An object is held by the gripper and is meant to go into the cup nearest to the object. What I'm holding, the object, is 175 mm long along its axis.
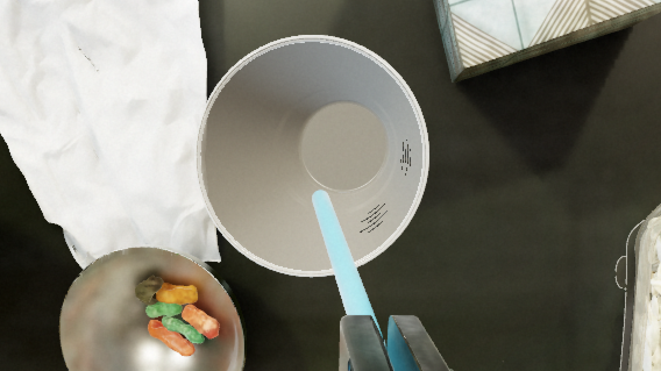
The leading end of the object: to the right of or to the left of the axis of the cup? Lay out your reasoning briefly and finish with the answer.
Leading end at [320, 197], cup at [308, 161]
Gap along the axis ≈ 3.4 mm
Pushed straight in, it lands at [321, 197]
Its miss has a component of 13.0 px to the right
Scale that way ≈ 2.39 px/mm
Offset = 13.0 / 2.39 = 5.4 mm
Final answer: right
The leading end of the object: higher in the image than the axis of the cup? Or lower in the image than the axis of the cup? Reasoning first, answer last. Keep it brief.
Leading end at [320, 197], cup at [308, 161]
Gap along the axis ≈ 3.4 mm
Pushed straight in, it lands at [321, 197]
Its miss has a component of 35.6 px toward the bottom of the picture
Scale that way ≈ 2.46 px/mm
Offset = 35.6 / 2.46 = 14.5 mm
Final answer: lower
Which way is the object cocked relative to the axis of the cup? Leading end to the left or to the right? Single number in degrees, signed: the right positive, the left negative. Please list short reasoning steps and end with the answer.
Leading end at [320, 197]
50 mm back along its center line: [333, 237]
If it were straight, that would be at [303, 211]
The difference has a component of 30.2 px to the right
At about 2.85 px/mm, that's 30.2 / 2.85 = 10.6 mm
Its back end leans asin(10.6 / 50) = 12° that way, so its leading end points to the left
Final answer: -12
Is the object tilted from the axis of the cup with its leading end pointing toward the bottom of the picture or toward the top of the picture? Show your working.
Leading end at [320, 197]
50 mm back along its center line: [333, 237]
If it were straight, that would be at [303, 211]
The difference has a component of 26.3 px toward the bottom of the picture
At about 2.88 px/mm, that's 26.3 / 2.88 = 9.1 mm
Its back end leans asin(9.1 / 50) = 10° that way, so its leading end points toward the top of the picture
Final answer: up
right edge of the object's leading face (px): [328, 197]
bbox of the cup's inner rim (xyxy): [199, 41, 423, 272]
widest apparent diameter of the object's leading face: 17 px
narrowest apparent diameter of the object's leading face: 17 px
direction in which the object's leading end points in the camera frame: [-0.06, -0.45, 0.89]
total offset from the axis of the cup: 15.5 mm
